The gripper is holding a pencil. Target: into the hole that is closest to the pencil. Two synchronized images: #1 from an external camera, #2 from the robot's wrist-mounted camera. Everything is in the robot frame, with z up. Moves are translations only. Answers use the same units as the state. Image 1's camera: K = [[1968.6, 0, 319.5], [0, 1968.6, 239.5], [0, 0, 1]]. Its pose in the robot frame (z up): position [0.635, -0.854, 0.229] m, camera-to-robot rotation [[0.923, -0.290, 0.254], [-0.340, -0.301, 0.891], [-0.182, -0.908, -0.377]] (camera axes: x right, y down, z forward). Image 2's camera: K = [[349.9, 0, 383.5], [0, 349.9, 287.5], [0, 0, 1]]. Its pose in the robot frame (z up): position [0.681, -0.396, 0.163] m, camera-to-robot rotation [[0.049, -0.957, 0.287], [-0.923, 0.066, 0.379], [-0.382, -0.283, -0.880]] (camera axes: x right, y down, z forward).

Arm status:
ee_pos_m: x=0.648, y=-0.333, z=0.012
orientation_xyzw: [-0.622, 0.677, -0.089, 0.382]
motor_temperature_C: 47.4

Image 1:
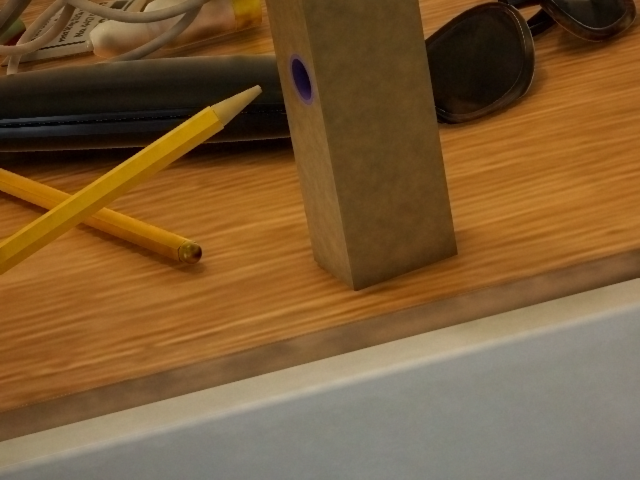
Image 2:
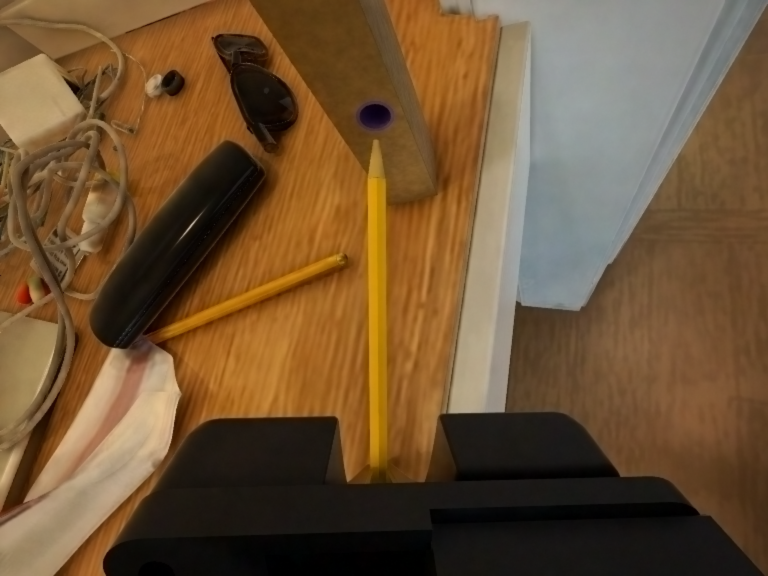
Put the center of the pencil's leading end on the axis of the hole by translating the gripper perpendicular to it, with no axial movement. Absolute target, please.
x=0.648, y=-0.332, z=0.010
